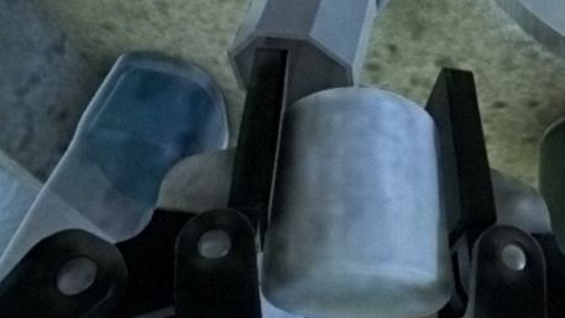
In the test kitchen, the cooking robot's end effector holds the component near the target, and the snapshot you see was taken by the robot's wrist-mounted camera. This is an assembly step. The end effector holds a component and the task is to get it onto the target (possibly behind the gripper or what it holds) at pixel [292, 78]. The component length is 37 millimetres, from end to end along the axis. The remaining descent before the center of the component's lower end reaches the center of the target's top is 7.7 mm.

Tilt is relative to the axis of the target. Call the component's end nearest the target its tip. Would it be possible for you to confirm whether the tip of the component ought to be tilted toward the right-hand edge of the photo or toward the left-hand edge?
It ought to be tilted toward the right-hand edge.
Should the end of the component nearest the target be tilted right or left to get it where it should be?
right
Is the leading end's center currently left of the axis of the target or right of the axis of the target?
right
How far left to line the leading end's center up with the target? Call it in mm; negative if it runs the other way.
17.3
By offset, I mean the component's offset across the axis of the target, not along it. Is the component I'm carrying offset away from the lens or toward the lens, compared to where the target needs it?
It's offset away from the lens.
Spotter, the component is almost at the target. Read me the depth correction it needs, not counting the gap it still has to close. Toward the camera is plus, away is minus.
+2.1 mm
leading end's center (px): (358, 131)
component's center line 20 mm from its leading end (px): (355, 215)
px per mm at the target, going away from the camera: 2.8
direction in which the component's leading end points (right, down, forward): [0.00, -0.79, 0.61]
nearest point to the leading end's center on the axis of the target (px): (283, 105)
